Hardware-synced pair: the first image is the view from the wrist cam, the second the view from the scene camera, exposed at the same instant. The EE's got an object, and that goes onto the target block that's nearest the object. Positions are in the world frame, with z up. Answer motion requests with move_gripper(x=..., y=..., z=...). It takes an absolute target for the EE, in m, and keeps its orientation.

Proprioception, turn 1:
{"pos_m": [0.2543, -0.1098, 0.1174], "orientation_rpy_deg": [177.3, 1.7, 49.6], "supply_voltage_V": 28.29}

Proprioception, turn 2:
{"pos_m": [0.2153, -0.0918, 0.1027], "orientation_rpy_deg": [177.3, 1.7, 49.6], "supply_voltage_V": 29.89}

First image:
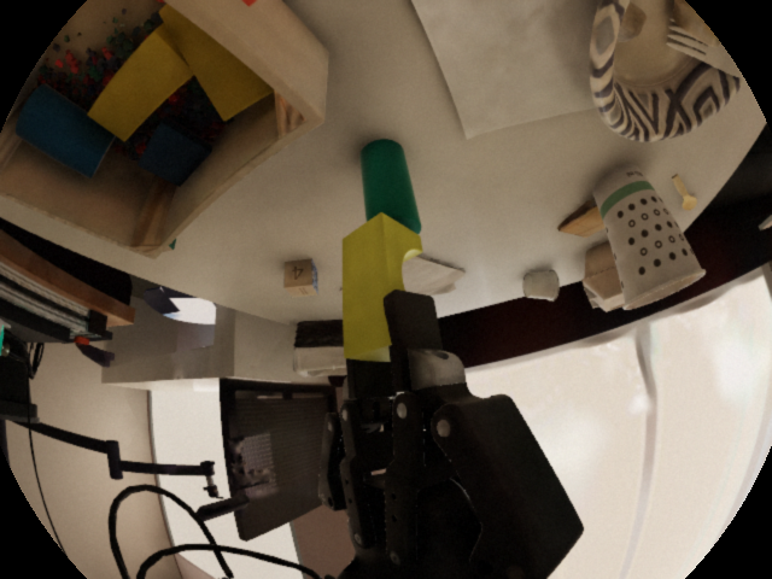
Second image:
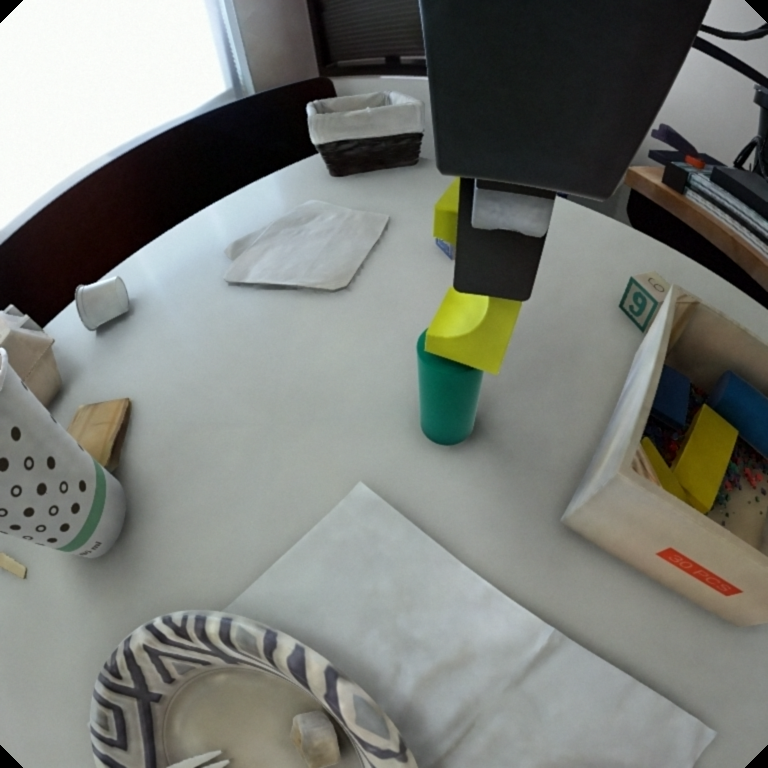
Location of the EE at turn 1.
[0.2543, -0.1098, 0.1174]
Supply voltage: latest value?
29.89 V
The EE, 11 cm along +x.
move_gripper(x=0.3253, y=-0.0918, z=0.1027)
